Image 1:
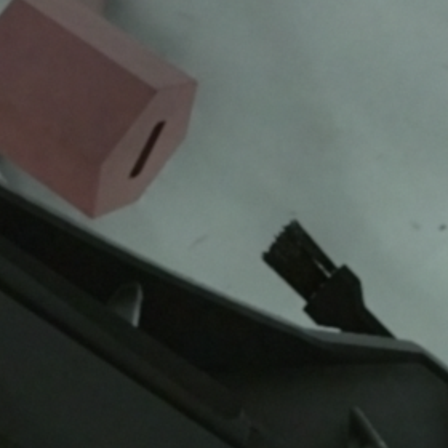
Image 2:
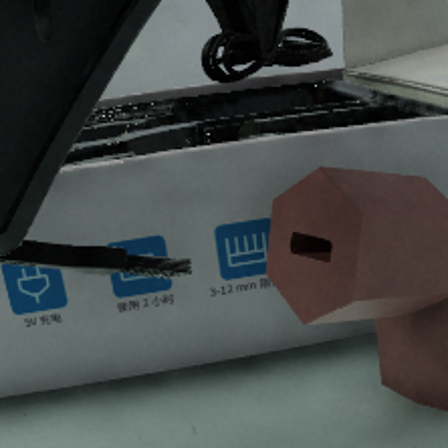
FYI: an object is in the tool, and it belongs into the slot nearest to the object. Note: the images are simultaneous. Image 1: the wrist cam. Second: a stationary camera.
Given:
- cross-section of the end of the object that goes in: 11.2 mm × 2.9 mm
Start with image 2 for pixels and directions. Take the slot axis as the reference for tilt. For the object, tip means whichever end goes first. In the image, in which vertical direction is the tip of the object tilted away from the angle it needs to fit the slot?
Down
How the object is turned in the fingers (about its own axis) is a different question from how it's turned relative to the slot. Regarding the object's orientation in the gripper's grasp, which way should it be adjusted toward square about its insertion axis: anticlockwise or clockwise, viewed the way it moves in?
Clockwise
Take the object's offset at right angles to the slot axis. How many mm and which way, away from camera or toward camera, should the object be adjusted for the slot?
2.2 mm toward the camera.
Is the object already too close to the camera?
No
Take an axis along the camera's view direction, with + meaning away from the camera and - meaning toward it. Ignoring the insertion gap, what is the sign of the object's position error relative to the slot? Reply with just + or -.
+
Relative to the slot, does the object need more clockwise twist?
Yes.
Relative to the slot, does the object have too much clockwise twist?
No.
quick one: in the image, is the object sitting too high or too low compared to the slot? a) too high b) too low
b
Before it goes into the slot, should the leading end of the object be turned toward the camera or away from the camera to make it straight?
away
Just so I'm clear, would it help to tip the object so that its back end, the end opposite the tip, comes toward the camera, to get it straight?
Yes
